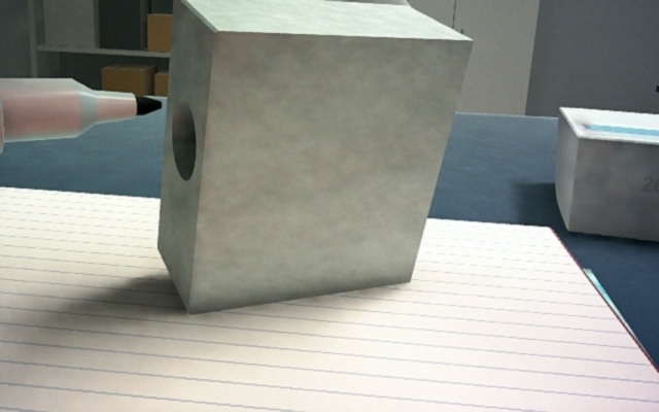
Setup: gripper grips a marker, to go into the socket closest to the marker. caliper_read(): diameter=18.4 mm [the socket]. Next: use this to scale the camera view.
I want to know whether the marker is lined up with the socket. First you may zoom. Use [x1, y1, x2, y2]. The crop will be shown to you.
[0, 0, 340, 340]
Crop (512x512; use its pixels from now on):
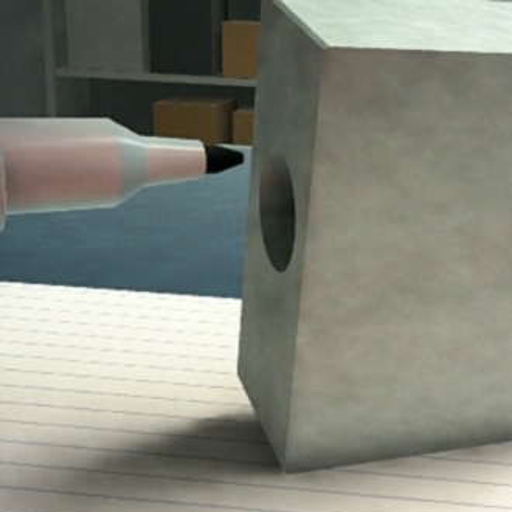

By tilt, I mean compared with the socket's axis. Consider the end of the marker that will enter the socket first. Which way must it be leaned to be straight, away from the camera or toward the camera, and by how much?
Toward the camera, 4°

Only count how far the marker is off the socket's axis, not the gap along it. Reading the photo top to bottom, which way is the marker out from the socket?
Toward the top

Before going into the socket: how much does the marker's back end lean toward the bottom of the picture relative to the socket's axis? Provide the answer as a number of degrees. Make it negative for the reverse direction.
1

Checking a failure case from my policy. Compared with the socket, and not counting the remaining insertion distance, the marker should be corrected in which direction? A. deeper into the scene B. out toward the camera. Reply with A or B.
A

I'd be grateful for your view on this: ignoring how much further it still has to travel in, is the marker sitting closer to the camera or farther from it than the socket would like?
closer
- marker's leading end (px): [242, 157]
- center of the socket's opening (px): [276, 210]
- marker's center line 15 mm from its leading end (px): [133, 161]
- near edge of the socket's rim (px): [295, 211]
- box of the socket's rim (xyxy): [259, 148, 295, 272]
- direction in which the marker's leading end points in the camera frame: [0.85, -0.11, 0.52]
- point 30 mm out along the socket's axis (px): [60, 218]
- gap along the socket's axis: 6.3 mm
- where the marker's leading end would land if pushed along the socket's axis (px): [285, 157]
